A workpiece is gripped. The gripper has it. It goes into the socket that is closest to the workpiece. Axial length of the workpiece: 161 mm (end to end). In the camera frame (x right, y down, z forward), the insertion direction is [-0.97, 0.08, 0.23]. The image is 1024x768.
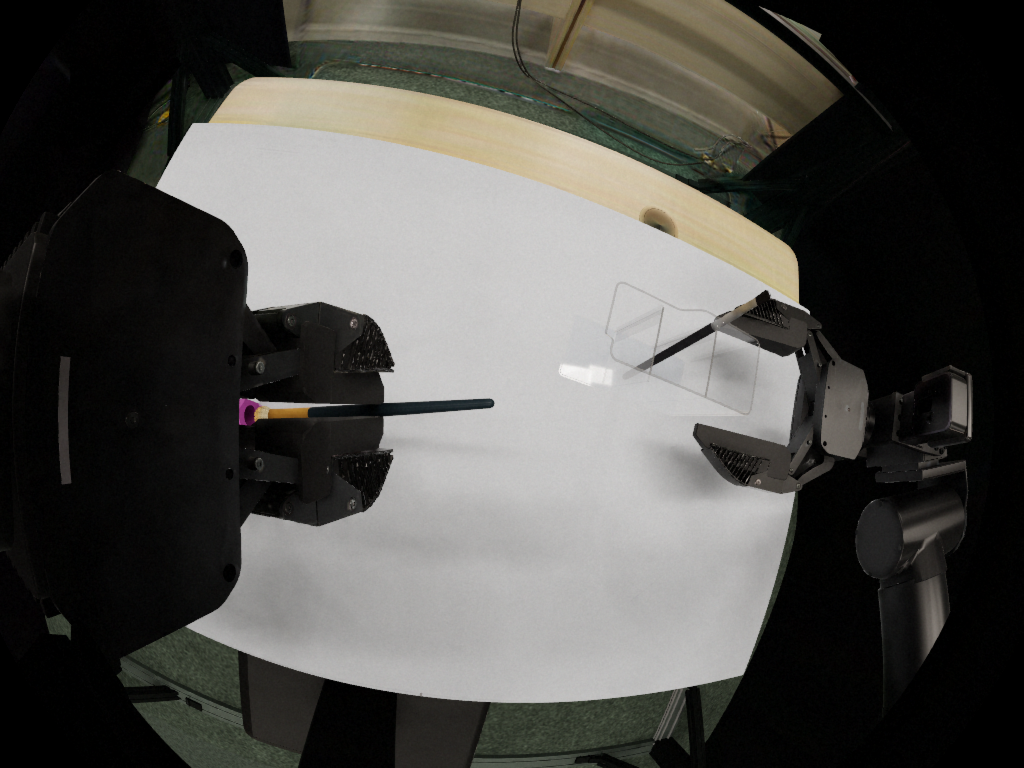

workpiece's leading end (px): (256, 416)
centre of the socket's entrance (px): (250, 415)
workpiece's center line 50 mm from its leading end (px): (309, 413)
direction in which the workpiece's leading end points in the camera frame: [-0.97, 0.07, 0.22]
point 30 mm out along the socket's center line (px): (278, 414)
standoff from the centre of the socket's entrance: 11.4 mm
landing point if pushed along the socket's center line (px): (246, 416)
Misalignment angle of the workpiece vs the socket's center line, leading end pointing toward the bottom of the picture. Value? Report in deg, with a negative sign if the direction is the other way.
-0.2
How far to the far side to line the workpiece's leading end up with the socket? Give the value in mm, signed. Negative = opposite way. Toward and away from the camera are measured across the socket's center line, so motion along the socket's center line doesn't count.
3.6
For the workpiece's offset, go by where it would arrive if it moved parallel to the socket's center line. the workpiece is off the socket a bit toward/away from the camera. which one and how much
toward, 3.6 mm
